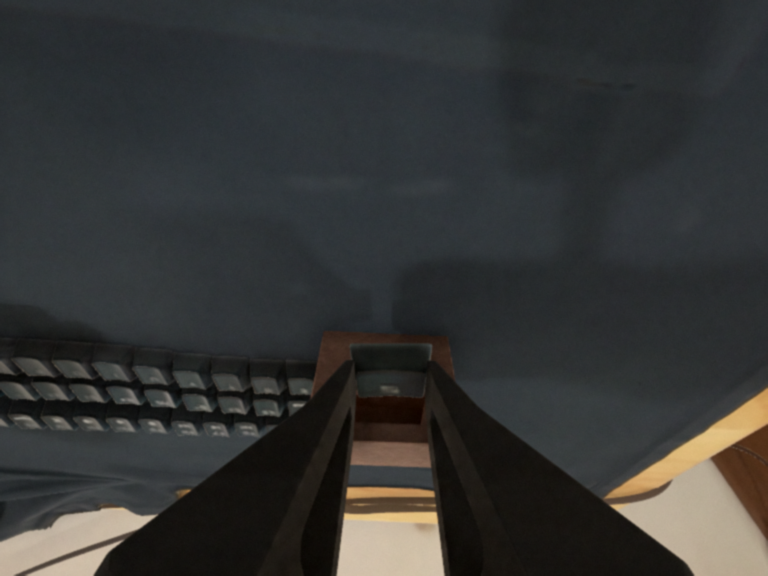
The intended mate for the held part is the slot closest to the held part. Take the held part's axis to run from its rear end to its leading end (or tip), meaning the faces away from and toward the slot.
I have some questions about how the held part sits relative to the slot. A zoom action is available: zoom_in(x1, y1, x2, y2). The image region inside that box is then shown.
zoom_in(300, 320, 470, 490)
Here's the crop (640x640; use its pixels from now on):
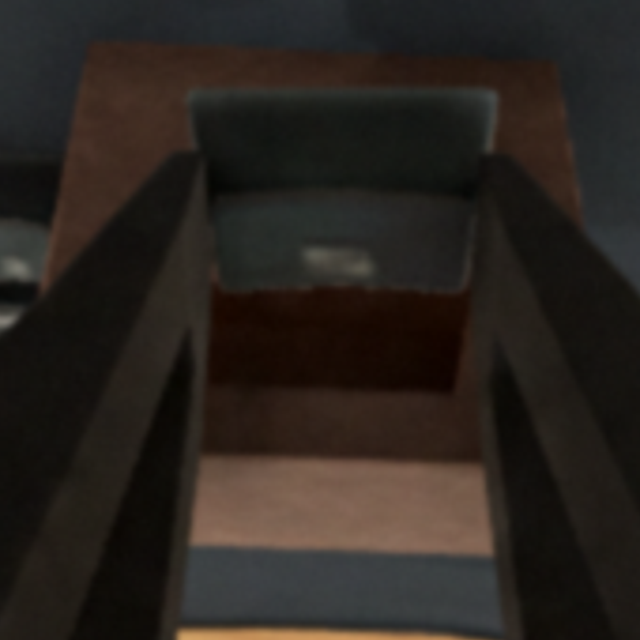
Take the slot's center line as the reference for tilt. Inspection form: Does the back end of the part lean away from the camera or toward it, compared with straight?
The back end leans 3° away from the camera.
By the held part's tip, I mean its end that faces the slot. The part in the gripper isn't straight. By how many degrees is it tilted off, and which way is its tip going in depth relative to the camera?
3°, tip toward the camera
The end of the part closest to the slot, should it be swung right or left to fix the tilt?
It should be swung left.
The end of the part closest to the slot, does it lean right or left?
It leans right.
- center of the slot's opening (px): x=333, y=329
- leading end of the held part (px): x=341, y=253
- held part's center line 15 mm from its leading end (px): x=341, y=146
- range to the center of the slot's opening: 13.6 cm
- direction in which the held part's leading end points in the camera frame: [0.01, 0.80, 0.60]
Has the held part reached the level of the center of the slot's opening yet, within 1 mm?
no
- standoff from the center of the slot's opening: 13 mm
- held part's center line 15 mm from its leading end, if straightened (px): x=353, y=156
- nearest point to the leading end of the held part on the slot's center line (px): x=341, y=257
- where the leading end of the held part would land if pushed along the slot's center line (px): x=333, y=325
